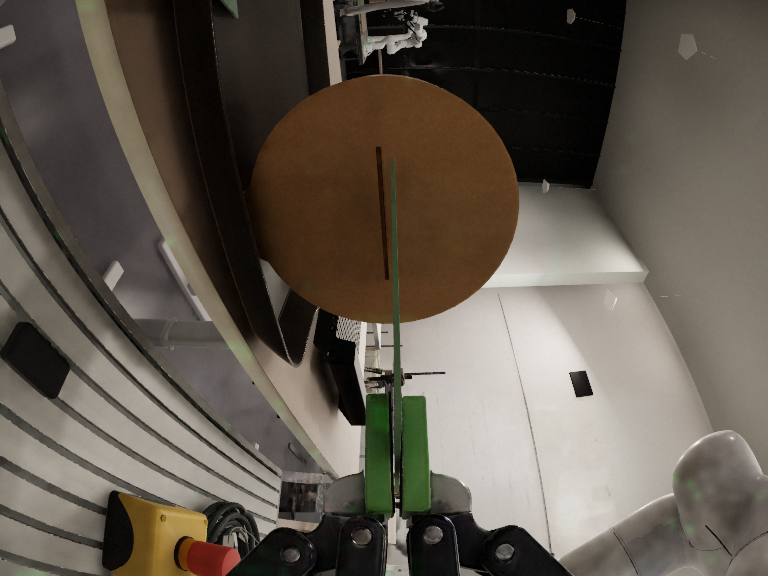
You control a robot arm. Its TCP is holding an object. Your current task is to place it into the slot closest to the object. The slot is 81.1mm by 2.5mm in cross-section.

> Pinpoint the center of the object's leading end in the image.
(393, 227)

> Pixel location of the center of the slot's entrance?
(383, 218)

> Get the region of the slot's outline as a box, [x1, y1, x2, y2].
[375, 146, 389, 279]

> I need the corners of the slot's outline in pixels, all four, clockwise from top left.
(375, 146), (380, 146), (389, 279), (385, 279)

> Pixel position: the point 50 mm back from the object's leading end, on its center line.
(394, 299)

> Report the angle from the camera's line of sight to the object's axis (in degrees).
36 degrees

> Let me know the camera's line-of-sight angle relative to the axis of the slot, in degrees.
24 degrees

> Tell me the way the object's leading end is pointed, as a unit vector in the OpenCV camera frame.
[0.01, -0.72, 0.70]

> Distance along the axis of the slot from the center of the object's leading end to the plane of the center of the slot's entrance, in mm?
11.4 mm

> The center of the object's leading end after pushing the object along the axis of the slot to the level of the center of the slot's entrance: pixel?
(393, 219)

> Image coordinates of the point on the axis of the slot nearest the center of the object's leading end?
(382, 227)

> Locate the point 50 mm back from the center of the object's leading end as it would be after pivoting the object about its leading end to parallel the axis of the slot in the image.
(392, 282)

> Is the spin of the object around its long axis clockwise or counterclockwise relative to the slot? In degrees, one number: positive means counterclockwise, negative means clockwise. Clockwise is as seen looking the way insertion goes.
-2

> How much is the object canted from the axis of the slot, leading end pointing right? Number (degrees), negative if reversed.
-1

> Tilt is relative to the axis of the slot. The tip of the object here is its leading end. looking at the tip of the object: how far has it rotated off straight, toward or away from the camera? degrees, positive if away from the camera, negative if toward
-10°

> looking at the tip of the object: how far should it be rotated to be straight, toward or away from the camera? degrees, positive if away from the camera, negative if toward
+10°
